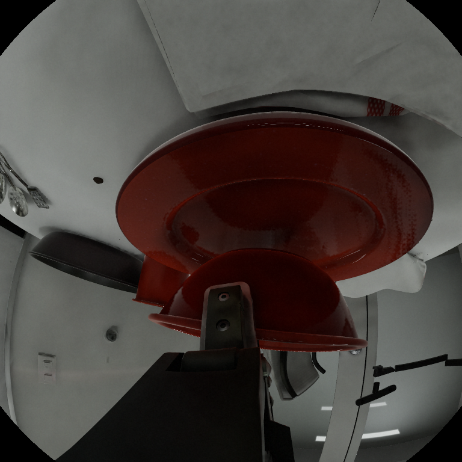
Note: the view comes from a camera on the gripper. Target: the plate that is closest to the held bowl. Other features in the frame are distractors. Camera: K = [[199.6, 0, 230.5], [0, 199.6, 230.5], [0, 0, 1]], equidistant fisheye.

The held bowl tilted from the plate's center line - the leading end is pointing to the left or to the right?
Right
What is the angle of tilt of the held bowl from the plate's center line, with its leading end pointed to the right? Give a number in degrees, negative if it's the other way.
+4.0
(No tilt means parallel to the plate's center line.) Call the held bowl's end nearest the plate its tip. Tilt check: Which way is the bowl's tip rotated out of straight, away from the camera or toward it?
The tip is rotated 10.3° away from the camera.
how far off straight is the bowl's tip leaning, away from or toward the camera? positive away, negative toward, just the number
+10.3°
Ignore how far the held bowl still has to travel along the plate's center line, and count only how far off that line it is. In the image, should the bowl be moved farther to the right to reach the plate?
Yes
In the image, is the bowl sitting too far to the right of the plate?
No
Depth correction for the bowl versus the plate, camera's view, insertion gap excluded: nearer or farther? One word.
nearer
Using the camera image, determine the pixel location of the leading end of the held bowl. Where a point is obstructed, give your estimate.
(266, 275)
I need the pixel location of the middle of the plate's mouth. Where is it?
(280, 256)
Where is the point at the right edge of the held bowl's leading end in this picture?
(320, 279)
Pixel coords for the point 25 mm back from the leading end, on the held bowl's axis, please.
(263, 302)
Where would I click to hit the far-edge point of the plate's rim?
(277, 282)
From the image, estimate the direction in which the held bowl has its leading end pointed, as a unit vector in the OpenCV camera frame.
[0.20, -0.81, 0.56]
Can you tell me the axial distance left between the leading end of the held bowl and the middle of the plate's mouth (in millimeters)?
14 mm
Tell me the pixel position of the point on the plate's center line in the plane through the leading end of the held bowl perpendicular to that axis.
(280, 272)
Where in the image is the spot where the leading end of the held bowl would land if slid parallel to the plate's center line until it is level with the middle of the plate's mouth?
(267, 260)
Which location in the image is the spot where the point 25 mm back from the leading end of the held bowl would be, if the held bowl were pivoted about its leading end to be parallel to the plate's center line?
(265, 303)
